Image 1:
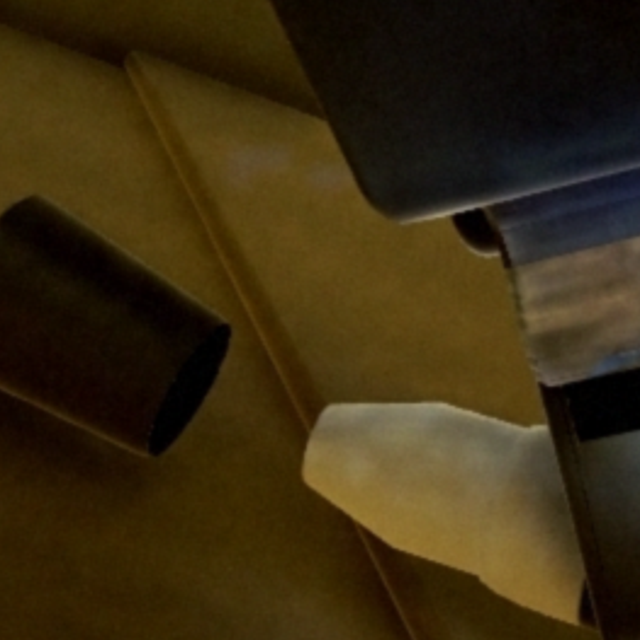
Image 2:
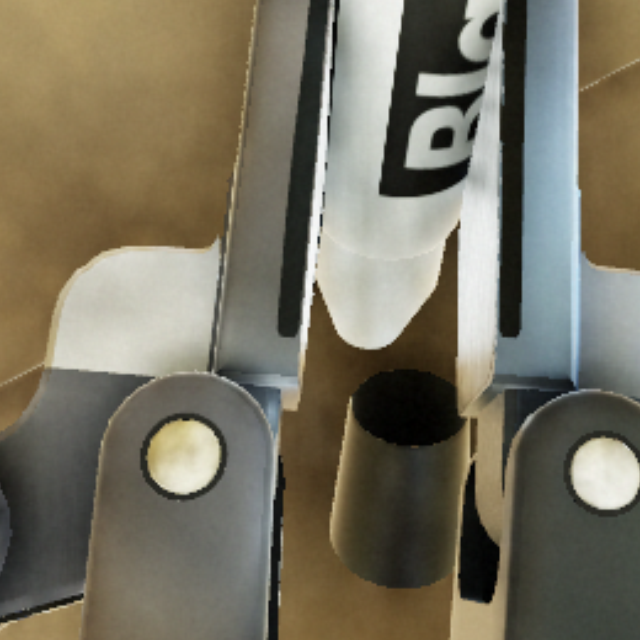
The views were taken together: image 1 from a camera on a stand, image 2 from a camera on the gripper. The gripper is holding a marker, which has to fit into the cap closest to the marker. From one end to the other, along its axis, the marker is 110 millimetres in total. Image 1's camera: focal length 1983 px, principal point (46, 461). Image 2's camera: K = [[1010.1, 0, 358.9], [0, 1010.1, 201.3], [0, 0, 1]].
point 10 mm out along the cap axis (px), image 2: (414, 344)
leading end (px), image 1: (319, 444)
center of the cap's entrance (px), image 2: (409, 407)
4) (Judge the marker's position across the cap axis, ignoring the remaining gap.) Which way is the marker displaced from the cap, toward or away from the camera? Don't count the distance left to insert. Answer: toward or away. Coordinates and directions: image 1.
away
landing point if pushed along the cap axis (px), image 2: (363, 404)
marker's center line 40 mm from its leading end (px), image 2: (406, 46)
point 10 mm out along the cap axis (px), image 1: (277, 440)
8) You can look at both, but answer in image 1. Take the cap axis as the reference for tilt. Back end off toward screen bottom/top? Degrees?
Toward screen top, 11.7°
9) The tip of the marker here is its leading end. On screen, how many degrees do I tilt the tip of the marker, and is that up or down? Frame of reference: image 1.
11.7°, up
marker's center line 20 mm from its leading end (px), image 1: (520, 507)
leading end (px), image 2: (367, 322)
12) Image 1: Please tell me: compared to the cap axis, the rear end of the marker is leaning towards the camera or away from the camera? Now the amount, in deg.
towards, 7.4 degrees
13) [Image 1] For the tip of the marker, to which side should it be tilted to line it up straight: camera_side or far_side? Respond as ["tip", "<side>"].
["tip", "camera_side"]
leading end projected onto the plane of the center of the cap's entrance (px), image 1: (207, 380)
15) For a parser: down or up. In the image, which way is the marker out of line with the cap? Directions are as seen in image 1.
up
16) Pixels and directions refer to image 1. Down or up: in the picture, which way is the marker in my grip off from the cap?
up
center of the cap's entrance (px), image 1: (187, 389)
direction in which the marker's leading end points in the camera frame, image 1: [-0.87, -0.30, 0.40]
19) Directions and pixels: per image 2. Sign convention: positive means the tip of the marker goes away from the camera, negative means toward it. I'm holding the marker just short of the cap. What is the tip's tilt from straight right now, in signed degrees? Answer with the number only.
13.3
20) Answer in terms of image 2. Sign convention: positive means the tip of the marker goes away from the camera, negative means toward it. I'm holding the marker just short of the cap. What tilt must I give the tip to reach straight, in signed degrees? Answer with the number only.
-13.3
